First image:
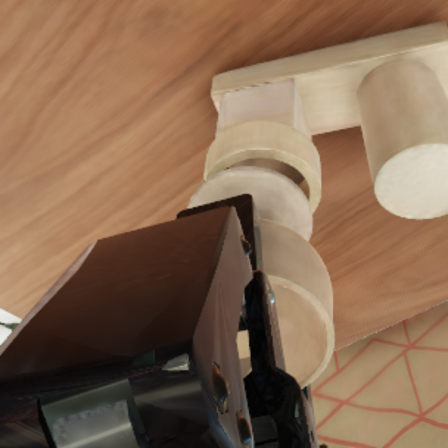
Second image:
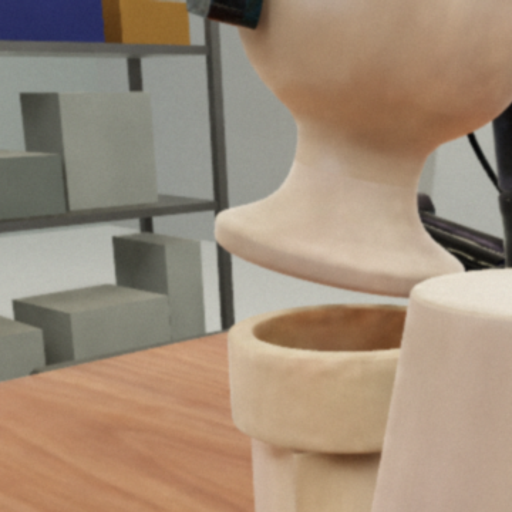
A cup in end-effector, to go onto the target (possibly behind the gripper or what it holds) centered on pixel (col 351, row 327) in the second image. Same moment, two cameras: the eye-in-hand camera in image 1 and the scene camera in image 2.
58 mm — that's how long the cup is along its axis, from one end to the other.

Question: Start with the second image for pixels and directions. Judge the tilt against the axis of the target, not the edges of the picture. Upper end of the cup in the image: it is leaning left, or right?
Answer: right
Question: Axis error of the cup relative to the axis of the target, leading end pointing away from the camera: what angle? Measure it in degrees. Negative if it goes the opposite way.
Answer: 1.2
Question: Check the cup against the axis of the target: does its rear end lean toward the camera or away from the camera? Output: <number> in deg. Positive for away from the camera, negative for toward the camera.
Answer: -1.2
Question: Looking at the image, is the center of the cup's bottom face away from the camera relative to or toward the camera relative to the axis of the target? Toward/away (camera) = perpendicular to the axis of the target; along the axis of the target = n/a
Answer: Away
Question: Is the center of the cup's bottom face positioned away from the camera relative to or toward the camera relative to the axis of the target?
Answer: Away
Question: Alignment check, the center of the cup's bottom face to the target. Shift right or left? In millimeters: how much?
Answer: 2.0 mm right
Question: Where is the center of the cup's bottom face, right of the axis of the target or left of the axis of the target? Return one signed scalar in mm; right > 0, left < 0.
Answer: -2.0
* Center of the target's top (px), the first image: (261, 194)
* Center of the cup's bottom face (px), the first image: (249, 218)
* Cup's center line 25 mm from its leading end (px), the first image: (247, 265)
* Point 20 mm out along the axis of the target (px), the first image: (259, 238)
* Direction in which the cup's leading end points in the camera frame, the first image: [0.00, -0.54, 0.84]
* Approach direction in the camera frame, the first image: [0.03, -0.71, 0.70]
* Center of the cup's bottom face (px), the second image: (337, 264)
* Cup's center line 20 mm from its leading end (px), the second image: (362, 143)
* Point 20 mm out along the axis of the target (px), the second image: (348, 204)
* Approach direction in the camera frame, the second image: [0.01, 0.95, 0.30]
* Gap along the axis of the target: 9.9 mm
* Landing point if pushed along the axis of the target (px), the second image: (338, 322)
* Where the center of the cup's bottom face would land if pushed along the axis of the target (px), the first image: (250, 197)
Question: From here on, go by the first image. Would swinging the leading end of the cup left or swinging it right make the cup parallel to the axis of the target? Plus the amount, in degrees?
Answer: 1.0° right
